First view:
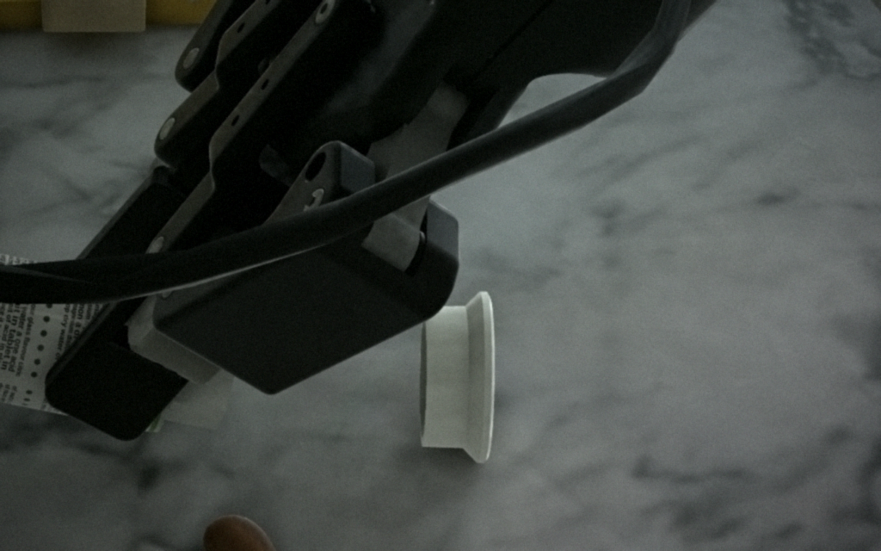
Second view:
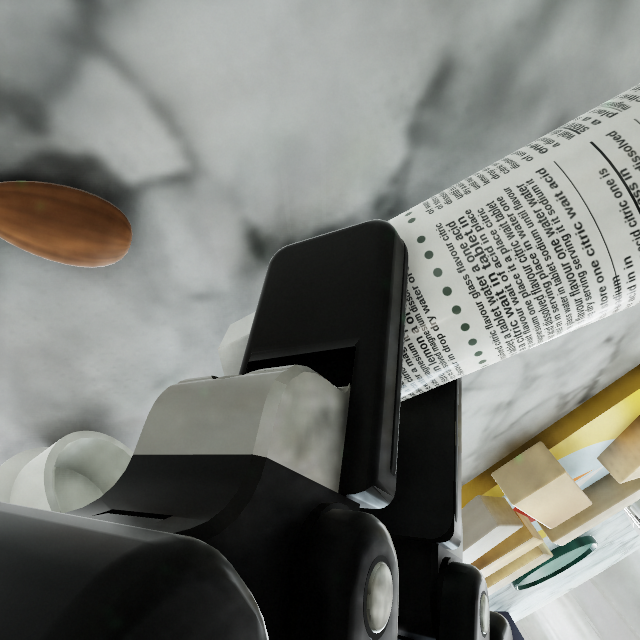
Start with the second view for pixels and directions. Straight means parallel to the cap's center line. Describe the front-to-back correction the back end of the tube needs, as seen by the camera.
Leaning away from the camera
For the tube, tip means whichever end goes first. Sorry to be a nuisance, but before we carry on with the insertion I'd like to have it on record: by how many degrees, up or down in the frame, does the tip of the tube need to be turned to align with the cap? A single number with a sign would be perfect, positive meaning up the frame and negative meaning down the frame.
-10°
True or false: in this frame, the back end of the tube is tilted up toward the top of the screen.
False
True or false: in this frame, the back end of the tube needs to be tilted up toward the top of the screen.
True
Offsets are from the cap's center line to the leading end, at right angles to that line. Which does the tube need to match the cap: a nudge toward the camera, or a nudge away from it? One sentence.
It needs a nudge away from the camera.
